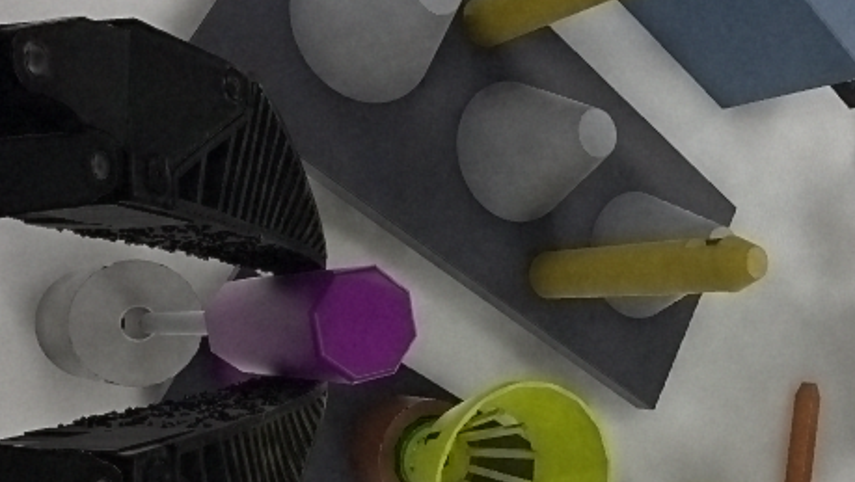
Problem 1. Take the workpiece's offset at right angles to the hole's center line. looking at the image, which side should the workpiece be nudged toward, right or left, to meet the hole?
left
